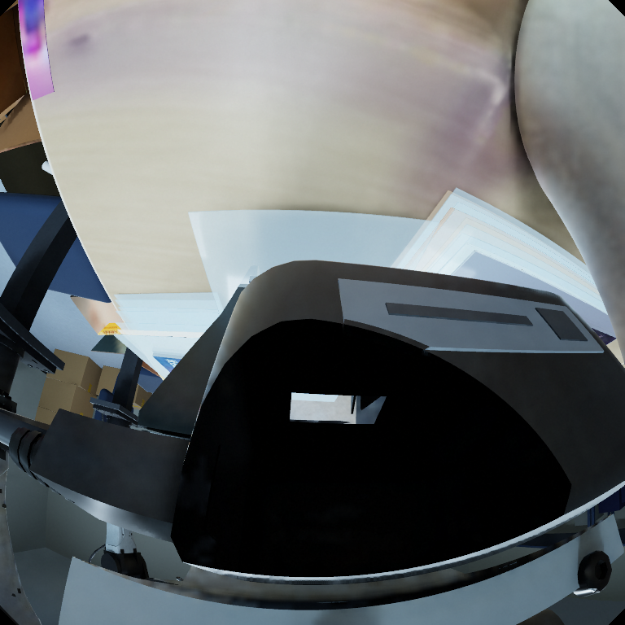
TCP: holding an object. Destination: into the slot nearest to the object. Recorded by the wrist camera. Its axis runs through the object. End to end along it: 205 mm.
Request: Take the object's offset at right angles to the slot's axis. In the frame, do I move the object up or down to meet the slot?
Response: down

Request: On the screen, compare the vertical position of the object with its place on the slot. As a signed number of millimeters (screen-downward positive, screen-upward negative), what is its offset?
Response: -14.5 mm

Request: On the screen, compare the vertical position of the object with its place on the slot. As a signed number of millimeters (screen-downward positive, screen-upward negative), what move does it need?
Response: +14.5 mm

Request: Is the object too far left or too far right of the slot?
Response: left

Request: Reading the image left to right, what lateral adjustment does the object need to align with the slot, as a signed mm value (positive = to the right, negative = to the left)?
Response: +17.1 mm

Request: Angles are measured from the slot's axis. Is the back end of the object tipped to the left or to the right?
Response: right
